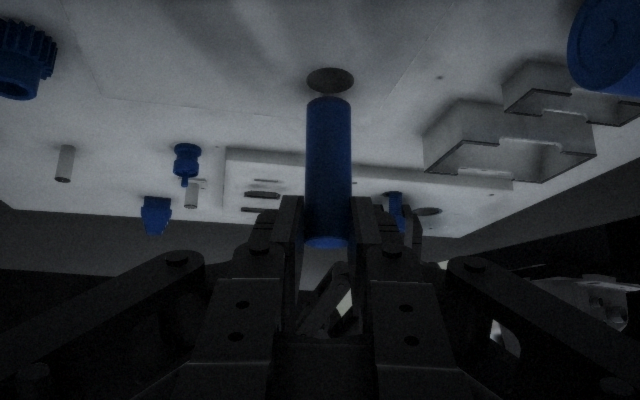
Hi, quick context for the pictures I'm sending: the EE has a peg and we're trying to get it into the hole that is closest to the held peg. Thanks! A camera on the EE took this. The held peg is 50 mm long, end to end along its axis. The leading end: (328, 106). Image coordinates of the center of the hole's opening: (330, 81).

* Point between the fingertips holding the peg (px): (325, 232)
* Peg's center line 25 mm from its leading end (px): (327, 171)
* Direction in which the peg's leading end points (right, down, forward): [0.02, -0.95, 0.30]
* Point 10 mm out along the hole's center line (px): (330, 106)
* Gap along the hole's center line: 6.8 mm
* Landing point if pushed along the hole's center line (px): (328, 90)
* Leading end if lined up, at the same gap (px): (330, 98)
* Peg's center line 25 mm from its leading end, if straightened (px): (328, 171)
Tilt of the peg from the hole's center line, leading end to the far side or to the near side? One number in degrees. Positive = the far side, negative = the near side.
0.1
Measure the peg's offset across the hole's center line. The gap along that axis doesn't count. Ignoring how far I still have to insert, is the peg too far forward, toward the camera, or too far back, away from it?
It's too far back.
